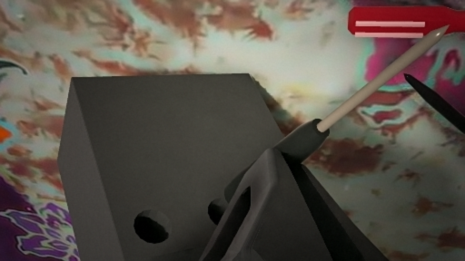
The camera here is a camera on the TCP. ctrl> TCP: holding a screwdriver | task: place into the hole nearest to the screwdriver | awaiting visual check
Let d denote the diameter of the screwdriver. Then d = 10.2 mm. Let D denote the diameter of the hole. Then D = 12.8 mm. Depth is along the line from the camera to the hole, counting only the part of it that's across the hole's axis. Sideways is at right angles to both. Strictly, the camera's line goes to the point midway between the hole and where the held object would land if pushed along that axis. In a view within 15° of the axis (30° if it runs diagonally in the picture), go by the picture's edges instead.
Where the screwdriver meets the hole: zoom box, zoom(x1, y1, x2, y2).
zoom(180, 150, 280, 250)
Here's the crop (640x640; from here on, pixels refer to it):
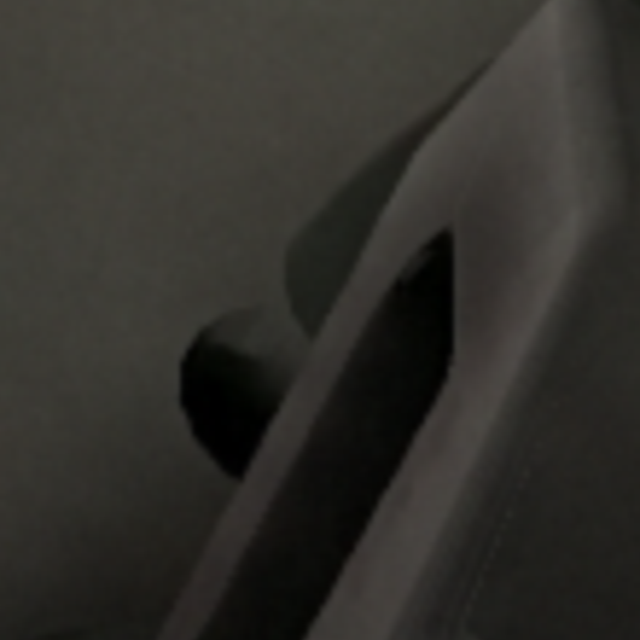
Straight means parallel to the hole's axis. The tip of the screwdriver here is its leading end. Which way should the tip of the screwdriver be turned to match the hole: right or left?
Right
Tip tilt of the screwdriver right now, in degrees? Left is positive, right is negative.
+12°
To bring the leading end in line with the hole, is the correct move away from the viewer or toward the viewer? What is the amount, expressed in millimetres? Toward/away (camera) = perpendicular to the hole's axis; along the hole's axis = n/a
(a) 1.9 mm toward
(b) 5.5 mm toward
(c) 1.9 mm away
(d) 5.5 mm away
c
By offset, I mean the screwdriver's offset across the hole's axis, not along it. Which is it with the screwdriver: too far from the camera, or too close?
Too close to the camera, 1.9 mm.
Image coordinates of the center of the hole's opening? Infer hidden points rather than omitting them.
(287, 402)
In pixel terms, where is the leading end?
(343, 305)
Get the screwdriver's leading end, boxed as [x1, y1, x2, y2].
[273, 231, 412, 380]
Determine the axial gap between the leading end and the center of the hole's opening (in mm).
12.0 mm
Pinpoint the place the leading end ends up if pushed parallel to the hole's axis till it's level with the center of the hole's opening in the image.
(270, 422)
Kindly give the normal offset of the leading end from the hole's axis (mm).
1.9 mm
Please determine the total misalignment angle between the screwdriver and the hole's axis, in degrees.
12 degrees
